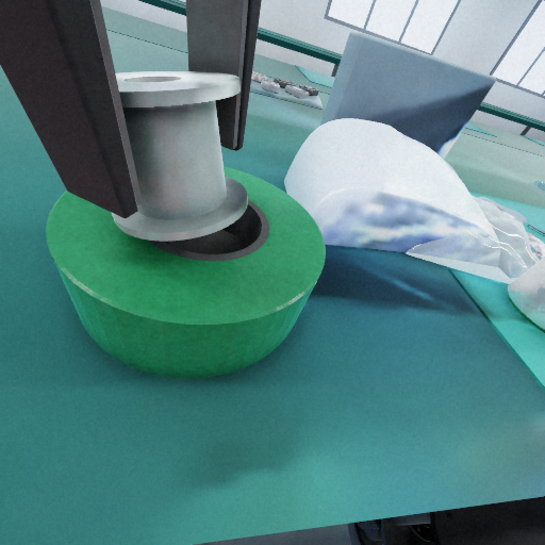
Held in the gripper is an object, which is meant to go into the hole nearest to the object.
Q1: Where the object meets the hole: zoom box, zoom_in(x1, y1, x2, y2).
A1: zoom_in(30, 20, 350, 340)
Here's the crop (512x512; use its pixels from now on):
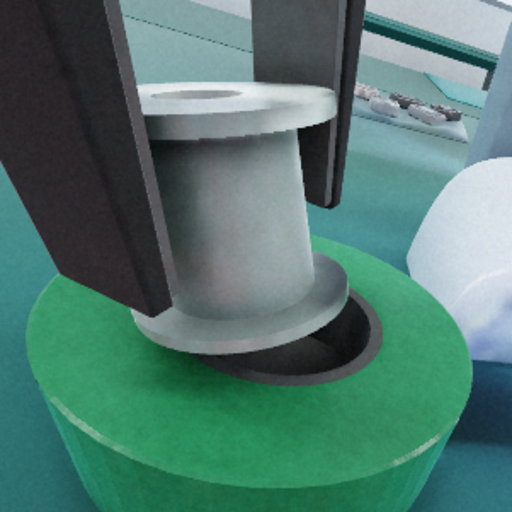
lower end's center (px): (246, 295)
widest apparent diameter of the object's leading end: 215 px
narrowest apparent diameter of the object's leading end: 95 px
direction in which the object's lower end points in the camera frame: [0.00, 0.75, 0.67]
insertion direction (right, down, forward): [-0.24, 0.69, 0.68]
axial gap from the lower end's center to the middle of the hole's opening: 10.6 mm
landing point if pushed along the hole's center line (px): (246, 330)

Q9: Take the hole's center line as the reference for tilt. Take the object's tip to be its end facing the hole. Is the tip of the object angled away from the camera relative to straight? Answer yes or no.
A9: no

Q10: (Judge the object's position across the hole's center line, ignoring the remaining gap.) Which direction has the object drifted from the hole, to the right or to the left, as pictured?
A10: It has drifted to the left.

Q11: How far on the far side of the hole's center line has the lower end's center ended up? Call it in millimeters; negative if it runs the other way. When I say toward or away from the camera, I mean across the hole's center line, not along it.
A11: -9.2

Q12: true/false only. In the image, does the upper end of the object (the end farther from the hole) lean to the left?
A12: true

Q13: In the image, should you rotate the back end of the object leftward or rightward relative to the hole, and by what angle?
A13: Rightward, 13°
